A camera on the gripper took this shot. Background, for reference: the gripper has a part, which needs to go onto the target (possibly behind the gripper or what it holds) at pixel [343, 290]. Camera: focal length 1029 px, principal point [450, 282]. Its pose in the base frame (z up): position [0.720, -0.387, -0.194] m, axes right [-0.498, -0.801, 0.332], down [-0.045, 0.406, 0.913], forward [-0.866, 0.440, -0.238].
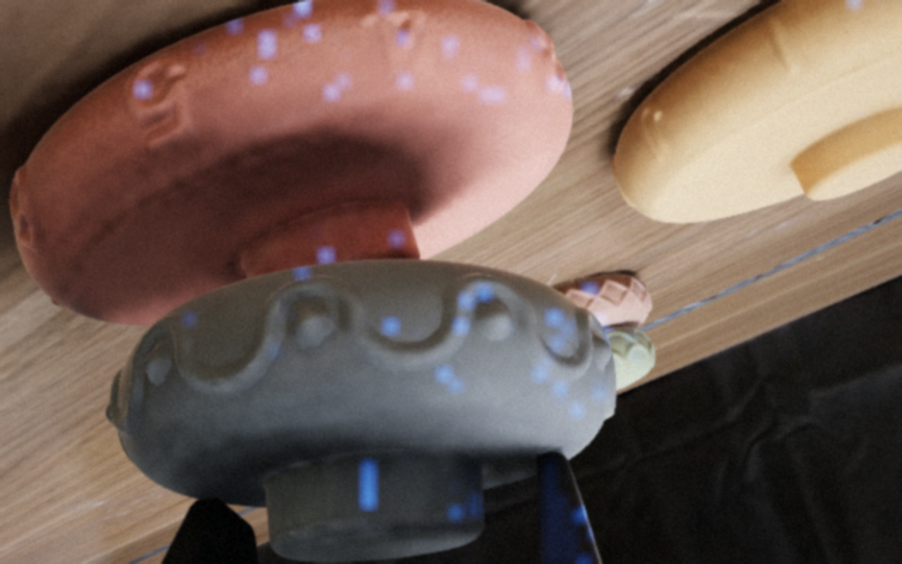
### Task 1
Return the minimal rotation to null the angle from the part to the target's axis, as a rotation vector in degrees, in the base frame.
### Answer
[8, -14, 0]

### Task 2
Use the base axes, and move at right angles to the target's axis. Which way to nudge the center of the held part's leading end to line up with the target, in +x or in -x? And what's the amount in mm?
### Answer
-x, 17.5 mm

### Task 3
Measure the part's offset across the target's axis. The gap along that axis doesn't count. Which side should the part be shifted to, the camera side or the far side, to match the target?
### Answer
The far side, 21.2 mm.

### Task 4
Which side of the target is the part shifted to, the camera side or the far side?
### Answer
The camera side, 21.2 mm.

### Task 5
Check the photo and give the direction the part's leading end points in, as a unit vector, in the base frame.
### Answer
[-0.24, -0.13, -0.96]

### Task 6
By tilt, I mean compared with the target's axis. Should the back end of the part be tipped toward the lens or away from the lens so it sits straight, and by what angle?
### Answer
Away from the lens, 8°

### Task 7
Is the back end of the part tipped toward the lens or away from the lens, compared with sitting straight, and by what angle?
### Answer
Toward the lens, 8°

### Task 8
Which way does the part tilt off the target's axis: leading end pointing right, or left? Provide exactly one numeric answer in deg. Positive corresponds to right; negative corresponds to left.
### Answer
14

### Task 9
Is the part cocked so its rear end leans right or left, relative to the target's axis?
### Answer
left

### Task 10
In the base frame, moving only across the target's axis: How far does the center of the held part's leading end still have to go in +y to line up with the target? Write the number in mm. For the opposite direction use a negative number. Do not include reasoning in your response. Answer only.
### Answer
12.1
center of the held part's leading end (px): [365, 339]
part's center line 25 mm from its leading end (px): [378, 535]
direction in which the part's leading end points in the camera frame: [-0.09, -0.92, 0.38]
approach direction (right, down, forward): [-0.33, -0.91, 0.24]
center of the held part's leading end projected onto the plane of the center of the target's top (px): [334, 248]
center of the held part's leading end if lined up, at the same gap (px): [370, 369]
